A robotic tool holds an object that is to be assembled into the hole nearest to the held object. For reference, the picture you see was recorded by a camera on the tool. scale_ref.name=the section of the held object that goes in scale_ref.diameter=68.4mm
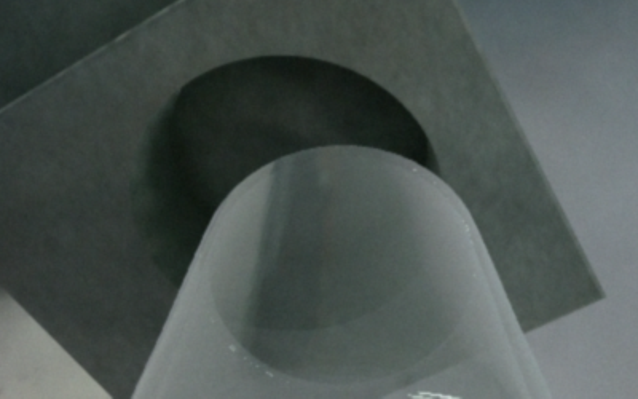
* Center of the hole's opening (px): (288, 207)
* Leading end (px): (343, 277)
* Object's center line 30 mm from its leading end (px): (343, 362)
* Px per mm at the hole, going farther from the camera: 3.7
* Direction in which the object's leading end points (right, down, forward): [-0.05, -0.35, 0.94]
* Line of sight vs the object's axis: 33 degrees
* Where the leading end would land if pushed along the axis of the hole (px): (343, 265)
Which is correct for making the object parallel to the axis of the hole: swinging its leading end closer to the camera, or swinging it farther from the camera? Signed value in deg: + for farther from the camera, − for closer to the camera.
-3
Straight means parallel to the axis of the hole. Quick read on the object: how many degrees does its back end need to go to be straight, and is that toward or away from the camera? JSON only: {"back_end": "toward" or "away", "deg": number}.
{"back_end": "away", "deg": 3}
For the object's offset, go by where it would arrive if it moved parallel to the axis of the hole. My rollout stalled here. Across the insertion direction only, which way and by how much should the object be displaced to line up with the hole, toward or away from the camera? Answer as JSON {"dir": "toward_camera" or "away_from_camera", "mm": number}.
{"dir": "toward_camera", "mm": 15}
